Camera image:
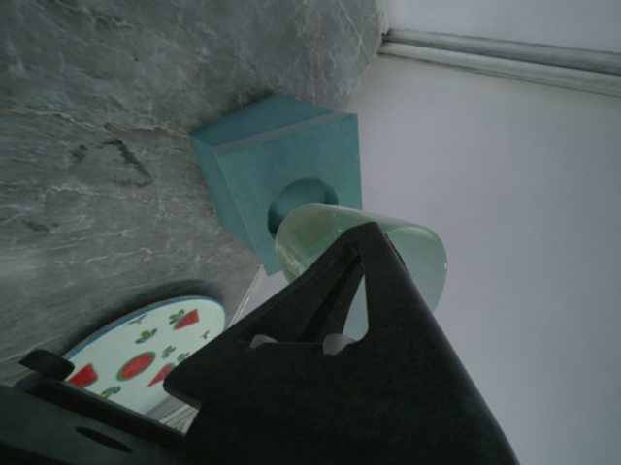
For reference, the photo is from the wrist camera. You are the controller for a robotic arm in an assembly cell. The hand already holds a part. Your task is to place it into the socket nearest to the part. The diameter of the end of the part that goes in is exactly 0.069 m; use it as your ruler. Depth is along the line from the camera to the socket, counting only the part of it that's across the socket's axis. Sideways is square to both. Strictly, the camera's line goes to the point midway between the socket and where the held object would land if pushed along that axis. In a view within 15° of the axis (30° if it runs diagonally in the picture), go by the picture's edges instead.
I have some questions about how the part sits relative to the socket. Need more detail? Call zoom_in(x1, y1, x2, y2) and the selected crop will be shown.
zoom_in(160, 100, 380, 320)
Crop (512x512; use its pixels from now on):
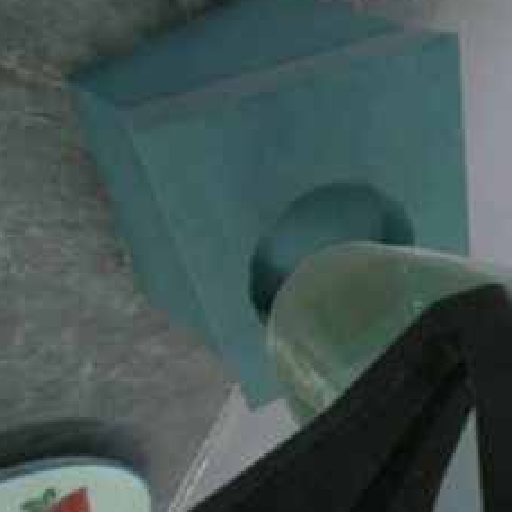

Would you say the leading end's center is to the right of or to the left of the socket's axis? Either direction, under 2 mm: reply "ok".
Left

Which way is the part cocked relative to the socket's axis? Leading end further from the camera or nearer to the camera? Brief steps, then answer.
Leading end at (347, 323)
50 mm back along its center line: (422, 386)
If it were straight, that would be at (422, 407)
The difference has a component of 14.1 px nearer to the camera
At about 2.24 px/mm, that's 14.1 / 2.24 = 6.3 mm
Its tail end leans asin(6.3 / 50) = 7° that way, so its leading end points further from the camera
=> Further

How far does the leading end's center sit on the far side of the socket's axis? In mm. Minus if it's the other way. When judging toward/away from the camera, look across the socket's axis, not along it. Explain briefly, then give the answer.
Leading end at (347, 323), socket at (337, 271)
Gap along the axis ≈ 21.9 mm
Pushed straight in, it lands at (322, 296)
Its miss has a component of 7.4 px further from the camera
Scale that way ≈ 2.08 px/mm
Offset = 7.4 / 2.08 = 3.6 mm
=> 3.6

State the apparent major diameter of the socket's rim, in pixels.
183

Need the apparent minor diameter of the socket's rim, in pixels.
148

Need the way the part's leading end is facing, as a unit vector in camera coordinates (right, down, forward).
[-0.42, -0.33, 0.84]

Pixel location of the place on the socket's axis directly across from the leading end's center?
(363, 296)
